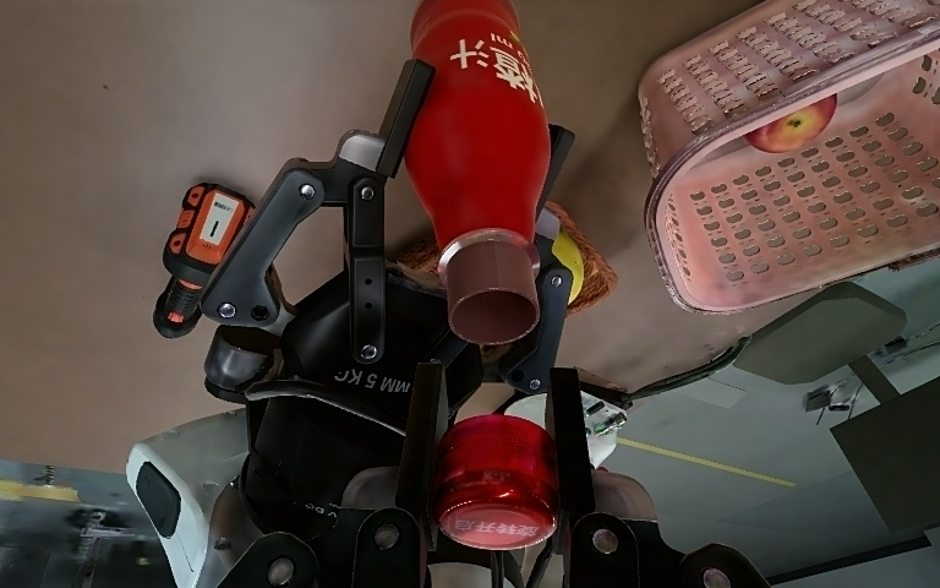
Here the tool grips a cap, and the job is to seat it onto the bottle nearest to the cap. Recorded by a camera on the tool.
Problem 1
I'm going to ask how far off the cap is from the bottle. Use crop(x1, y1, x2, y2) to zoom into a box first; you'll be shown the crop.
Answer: crop(300, 188, 700, 588)
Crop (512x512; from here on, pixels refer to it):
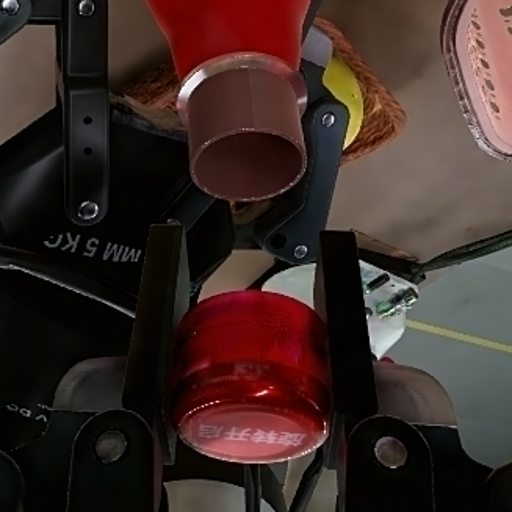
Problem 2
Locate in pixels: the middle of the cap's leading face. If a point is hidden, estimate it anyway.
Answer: (251, 332)
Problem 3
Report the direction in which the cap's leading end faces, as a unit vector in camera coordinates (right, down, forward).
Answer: [0.04, -0.66, 0.75]
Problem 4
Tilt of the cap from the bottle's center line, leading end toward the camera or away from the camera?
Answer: Away
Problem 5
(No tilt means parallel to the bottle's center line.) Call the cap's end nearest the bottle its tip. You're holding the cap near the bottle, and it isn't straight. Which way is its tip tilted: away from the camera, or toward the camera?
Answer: away
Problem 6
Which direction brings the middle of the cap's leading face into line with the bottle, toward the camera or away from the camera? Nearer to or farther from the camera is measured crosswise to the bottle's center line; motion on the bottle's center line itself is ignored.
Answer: Toward
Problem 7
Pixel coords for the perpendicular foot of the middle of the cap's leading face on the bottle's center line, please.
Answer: (262, 295)
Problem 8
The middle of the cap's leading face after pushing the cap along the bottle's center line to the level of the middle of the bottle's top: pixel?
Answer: (240, 210)
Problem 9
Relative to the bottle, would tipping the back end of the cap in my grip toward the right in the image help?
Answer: Yes
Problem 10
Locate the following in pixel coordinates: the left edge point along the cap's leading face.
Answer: (178, 334)
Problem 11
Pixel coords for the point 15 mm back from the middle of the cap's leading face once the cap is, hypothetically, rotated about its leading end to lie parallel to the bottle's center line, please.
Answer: (259, 415)
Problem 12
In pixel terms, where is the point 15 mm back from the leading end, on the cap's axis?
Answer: (251, 410)
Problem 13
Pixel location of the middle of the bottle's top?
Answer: (248, 168)
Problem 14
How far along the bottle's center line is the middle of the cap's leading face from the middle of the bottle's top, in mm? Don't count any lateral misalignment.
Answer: 28 mm
